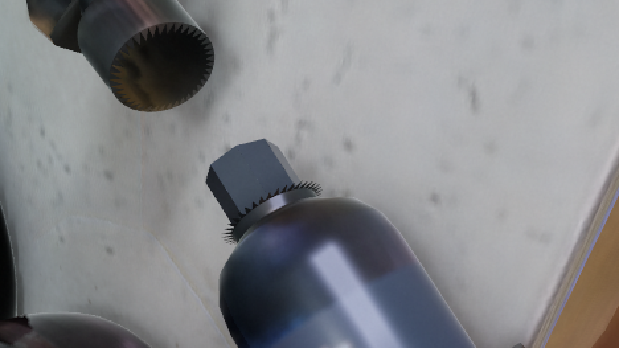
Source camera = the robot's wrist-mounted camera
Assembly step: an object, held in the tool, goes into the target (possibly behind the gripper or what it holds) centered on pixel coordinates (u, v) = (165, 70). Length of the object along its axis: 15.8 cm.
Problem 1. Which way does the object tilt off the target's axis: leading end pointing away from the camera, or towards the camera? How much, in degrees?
Towards, 6°
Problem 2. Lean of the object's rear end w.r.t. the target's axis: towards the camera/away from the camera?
Away
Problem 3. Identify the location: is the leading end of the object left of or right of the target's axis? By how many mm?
Right, 0.2 mm
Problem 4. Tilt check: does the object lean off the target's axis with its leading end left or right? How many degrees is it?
Right, 6°
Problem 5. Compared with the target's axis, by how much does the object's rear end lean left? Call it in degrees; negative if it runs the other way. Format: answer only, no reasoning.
6
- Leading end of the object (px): (242, 163)
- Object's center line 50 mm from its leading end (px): (343, 322)
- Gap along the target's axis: 36.2 mm
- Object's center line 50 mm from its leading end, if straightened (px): (358, 307)
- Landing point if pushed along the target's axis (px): (166, 69)
